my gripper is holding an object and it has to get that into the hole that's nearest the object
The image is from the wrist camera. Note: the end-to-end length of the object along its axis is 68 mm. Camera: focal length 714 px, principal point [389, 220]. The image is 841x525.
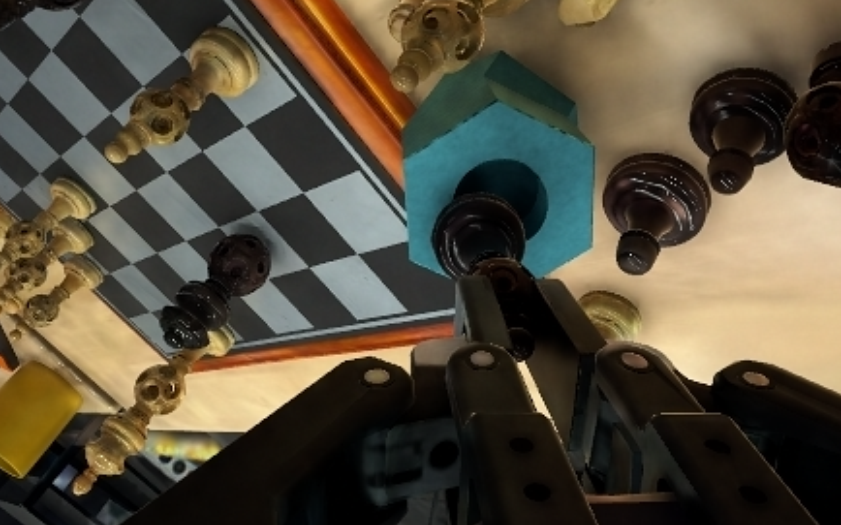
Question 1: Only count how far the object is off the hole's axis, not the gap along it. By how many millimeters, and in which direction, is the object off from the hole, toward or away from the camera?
6.0 mm away from the camera
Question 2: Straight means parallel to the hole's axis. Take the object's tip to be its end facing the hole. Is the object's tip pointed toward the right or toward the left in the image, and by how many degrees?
Toward the left, 2°
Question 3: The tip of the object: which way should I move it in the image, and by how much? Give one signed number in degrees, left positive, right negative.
-2°
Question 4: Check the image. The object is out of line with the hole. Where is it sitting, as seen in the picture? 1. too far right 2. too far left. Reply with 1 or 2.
2
